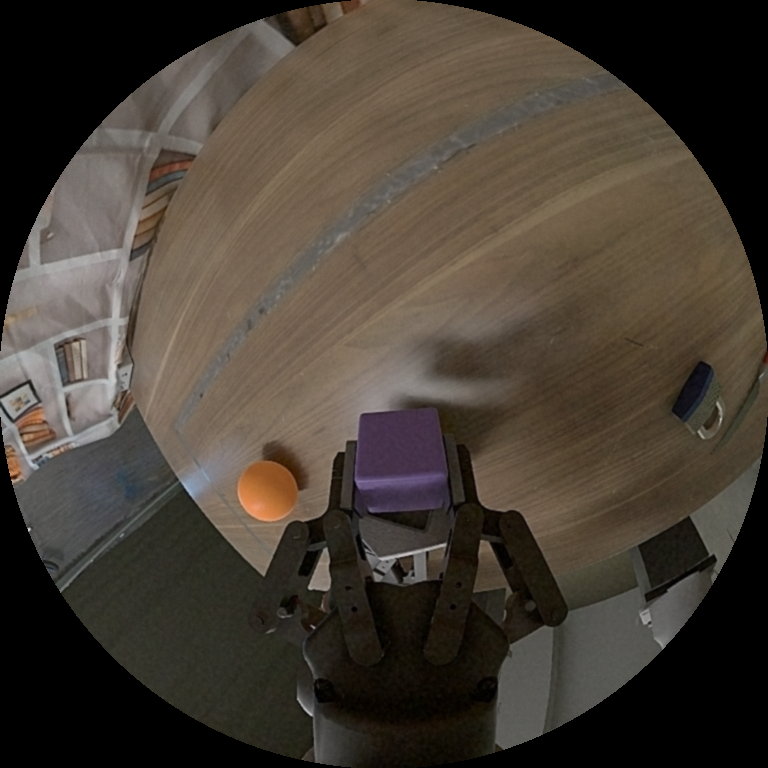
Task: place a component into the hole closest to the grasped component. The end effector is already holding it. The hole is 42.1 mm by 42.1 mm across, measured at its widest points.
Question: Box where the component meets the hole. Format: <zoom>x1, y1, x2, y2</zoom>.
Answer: <zoom>320, 430, 470, 580</zoom>
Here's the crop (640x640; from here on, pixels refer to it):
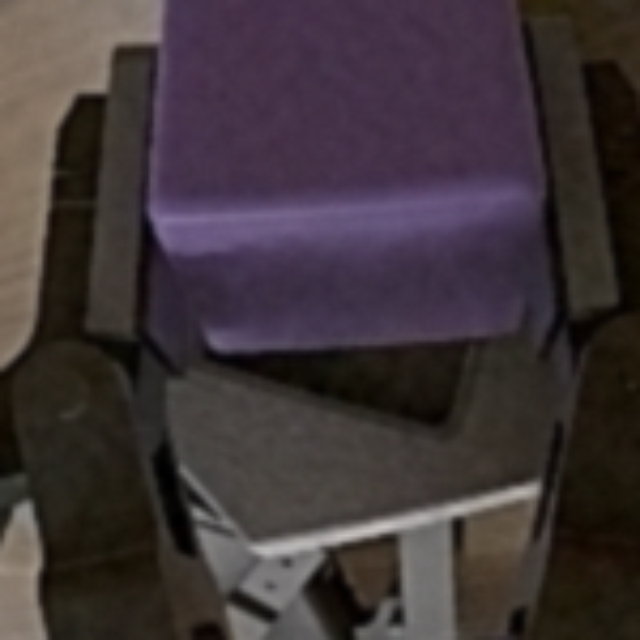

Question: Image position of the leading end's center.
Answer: (358, 214)

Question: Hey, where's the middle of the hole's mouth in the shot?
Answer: (350, 261)

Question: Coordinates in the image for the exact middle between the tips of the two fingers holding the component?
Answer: (347, 102)

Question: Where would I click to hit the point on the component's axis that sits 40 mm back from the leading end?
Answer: (338, 50)

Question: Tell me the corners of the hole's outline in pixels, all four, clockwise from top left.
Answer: (263, 106), (520, 171), (448, 430), (168, 347)

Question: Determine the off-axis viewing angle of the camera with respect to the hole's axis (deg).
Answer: 17.7°

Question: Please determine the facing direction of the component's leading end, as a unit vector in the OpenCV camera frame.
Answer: [0.12, 0.74, 0.66]

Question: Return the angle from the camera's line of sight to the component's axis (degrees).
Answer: 27.5°

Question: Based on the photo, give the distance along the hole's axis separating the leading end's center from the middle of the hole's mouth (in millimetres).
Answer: 13 mm

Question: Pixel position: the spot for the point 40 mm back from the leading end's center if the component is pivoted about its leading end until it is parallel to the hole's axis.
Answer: (353, 89)

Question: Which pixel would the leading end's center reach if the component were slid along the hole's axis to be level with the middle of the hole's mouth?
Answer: (360, 243)

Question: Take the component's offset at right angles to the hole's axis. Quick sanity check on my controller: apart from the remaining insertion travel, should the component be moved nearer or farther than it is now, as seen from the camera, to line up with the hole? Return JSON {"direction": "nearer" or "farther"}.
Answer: {"direction": "nearer"}

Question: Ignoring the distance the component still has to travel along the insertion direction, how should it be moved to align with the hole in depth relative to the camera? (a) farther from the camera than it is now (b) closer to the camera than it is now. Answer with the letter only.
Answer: b

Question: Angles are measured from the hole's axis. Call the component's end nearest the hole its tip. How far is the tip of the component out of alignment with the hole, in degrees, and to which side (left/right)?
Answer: 2.0 degrees, right

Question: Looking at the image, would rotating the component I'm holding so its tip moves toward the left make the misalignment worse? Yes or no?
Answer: No

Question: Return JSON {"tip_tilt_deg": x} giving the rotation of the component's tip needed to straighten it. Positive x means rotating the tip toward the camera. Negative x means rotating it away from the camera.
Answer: {"tip_tilt_deg": -7.4}

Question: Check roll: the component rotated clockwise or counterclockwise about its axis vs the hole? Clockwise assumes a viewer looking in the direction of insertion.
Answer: counterclockwise

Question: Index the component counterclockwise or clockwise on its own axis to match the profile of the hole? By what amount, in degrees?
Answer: clockwise, 19.6°
